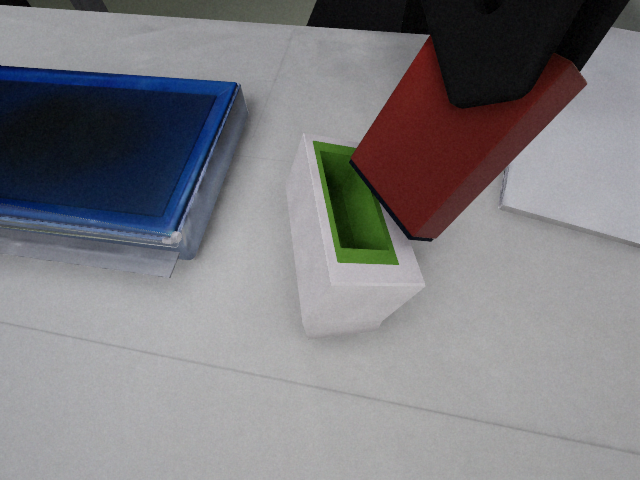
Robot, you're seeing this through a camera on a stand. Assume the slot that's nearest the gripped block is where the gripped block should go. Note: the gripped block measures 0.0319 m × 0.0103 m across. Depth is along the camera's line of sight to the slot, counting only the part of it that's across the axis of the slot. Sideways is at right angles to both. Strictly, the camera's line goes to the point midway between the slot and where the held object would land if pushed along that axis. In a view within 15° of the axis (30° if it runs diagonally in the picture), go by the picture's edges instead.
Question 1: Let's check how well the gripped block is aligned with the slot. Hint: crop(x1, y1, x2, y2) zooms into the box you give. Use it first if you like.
crop(270, 70, 510, 310)
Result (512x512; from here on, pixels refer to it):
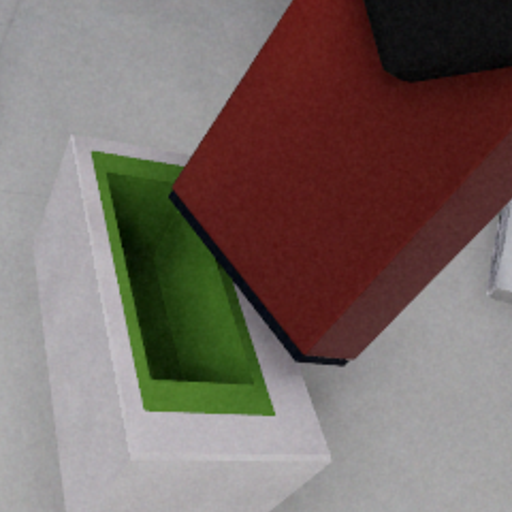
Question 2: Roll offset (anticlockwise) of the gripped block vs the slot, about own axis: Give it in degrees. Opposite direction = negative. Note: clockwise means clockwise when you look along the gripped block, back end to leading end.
12.2
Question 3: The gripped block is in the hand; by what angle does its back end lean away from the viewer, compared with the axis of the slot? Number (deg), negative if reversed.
17.8
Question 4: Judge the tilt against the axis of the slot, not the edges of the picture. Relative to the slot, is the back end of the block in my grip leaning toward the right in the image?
Yes
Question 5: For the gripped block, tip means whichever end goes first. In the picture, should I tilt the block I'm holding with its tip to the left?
No
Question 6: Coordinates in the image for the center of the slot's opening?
(174, 270)
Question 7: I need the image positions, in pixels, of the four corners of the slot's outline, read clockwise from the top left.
(105, 171), (192, 185), (254, 385), (150, 379)
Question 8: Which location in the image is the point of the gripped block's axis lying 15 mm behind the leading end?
(327, 179)
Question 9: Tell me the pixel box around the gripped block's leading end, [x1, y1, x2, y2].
[165, 195, 347, 368]
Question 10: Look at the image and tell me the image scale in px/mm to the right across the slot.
7.5
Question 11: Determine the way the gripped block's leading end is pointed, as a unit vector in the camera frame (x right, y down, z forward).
[-0.49, 0.69, 0.54]
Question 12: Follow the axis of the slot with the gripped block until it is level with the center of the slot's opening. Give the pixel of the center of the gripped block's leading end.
(233, 299)
